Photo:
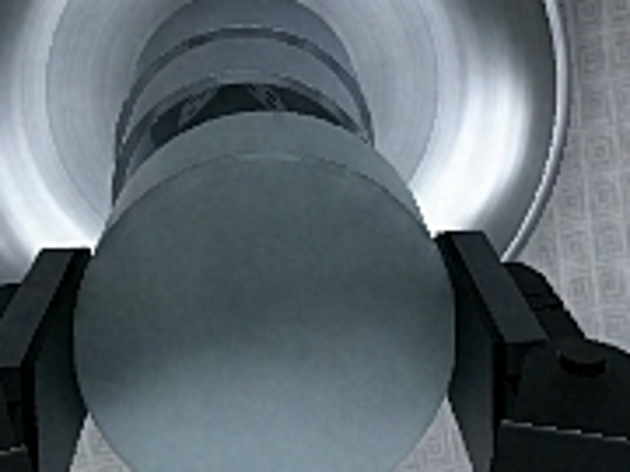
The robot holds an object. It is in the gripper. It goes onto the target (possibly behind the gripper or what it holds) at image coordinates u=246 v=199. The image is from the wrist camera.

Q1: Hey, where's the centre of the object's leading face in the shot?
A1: (266, 273)

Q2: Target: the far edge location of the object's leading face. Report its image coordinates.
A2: (271, 430)

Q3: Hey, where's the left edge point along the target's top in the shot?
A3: (110, 207)

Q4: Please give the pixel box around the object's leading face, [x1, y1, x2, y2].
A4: [99, 111, 430, 430]

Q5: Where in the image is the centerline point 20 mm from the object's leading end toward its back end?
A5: (267, 333)

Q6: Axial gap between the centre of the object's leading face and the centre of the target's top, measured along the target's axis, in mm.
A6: 14.4 mm

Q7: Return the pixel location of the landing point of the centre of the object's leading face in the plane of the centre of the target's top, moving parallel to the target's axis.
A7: (263, 230)

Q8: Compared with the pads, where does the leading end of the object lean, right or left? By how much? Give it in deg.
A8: 0°

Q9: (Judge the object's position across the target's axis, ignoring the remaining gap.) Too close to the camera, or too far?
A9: Too far.

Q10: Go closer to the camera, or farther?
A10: Closer.

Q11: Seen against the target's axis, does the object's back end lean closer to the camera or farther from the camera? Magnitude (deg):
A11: closer, 6°

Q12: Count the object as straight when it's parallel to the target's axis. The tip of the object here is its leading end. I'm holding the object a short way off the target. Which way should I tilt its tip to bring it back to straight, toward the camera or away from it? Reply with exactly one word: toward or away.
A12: toward
